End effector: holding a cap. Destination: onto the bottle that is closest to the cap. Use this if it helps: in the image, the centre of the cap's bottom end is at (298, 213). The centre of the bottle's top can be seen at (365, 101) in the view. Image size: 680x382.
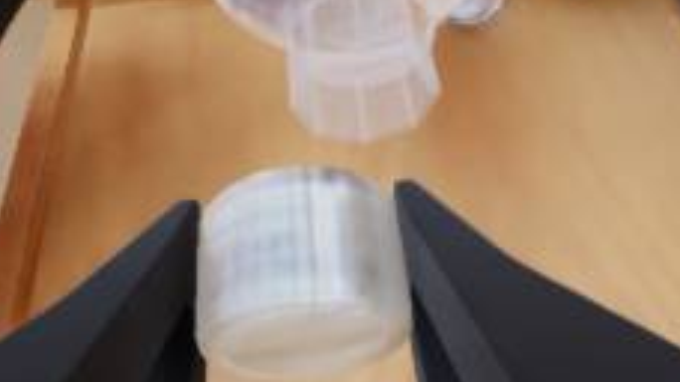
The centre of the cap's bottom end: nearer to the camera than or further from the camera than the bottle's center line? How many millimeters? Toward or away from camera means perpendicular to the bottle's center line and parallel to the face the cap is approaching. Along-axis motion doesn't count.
further, 6 mm
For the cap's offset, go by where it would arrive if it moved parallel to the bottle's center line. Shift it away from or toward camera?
Toward
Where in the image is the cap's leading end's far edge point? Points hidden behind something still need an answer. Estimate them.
(306, 254)
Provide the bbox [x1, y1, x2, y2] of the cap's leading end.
[207, 162, 388, 255]
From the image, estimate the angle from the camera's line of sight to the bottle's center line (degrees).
53 degrees
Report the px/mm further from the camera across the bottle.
3.9
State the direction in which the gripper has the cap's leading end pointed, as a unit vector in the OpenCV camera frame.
[-0.09, -0.71, 0.70]
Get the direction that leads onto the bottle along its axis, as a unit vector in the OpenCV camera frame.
[-0.08, -0.71, 0.70]
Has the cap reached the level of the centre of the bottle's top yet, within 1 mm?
no
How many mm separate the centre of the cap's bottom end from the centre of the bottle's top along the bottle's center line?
15 mm
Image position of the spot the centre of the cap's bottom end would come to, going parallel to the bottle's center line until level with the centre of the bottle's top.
(294, 131)
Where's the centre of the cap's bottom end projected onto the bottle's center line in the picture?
(378, 183)
